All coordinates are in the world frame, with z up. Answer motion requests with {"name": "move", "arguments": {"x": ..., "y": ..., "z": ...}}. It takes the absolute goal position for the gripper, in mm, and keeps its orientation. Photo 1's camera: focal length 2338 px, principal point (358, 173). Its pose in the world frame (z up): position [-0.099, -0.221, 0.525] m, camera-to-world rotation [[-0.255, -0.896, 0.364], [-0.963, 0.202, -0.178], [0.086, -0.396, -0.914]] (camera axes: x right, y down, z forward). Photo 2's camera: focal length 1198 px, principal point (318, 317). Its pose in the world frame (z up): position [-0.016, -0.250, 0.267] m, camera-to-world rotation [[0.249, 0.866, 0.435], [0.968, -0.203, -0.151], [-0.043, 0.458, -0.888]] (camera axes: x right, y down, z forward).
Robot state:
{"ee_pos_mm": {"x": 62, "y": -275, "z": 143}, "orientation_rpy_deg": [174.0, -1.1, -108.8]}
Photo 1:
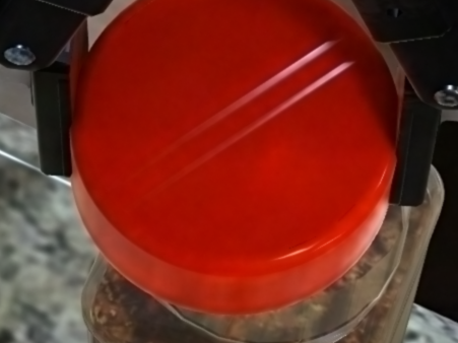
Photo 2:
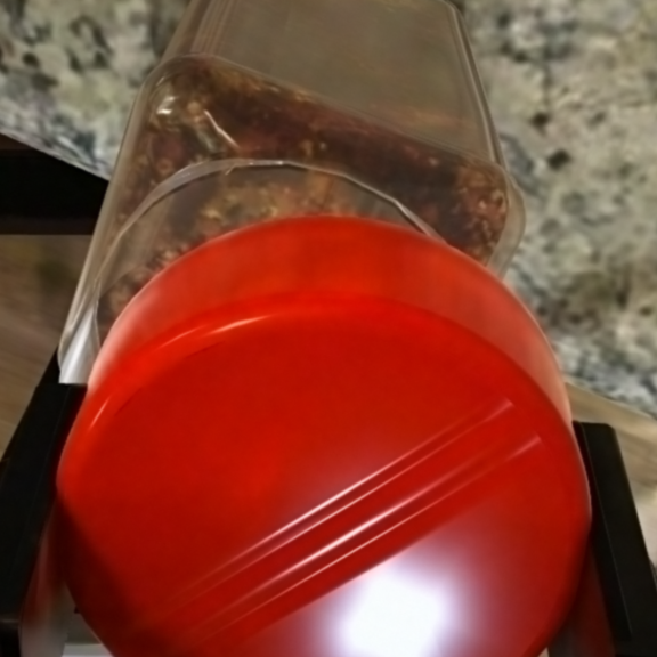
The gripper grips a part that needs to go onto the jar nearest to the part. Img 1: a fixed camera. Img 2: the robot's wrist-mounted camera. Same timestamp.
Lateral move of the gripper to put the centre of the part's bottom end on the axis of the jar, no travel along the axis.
{"name": "move", "arguments": {"x": 60, "y": -282, "z": 143}}
